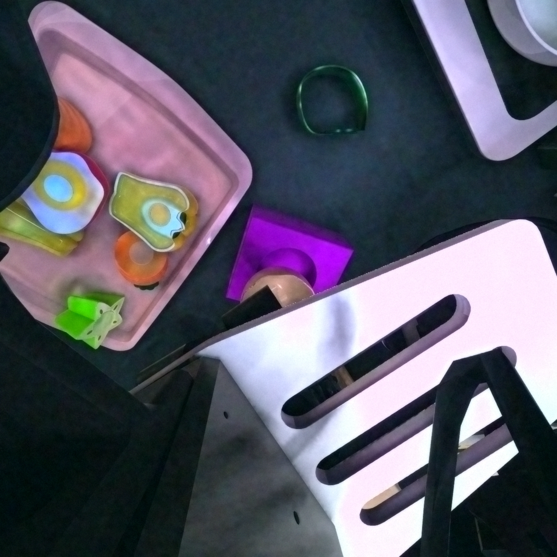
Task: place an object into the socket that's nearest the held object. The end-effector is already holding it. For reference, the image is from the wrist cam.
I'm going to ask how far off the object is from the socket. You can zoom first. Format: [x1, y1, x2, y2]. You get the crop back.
[220, 230, 350, 360]
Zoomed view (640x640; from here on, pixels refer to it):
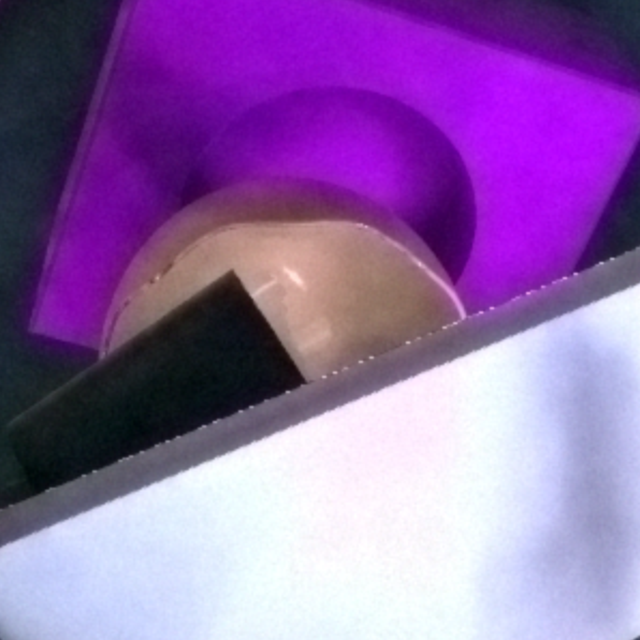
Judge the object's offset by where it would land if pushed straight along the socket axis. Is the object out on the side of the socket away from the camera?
No
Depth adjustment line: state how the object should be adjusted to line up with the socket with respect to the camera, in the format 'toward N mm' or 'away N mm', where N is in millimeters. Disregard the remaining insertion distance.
away 4 mm
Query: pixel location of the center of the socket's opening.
[327, 227]
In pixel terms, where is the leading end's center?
[271, 266]
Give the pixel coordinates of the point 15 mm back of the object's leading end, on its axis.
[280, 324]
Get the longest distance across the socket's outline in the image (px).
300 px
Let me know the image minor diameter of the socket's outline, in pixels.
266 px
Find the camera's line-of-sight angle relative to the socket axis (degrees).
27 deg
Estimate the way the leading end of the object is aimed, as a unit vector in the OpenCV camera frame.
[-0.08, -0.47, 0.88]
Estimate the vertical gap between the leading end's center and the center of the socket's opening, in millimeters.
17 mm
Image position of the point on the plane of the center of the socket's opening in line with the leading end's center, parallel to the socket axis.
[267, 213]
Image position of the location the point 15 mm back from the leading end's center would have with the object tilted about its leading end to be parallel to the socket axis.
[276, 322]
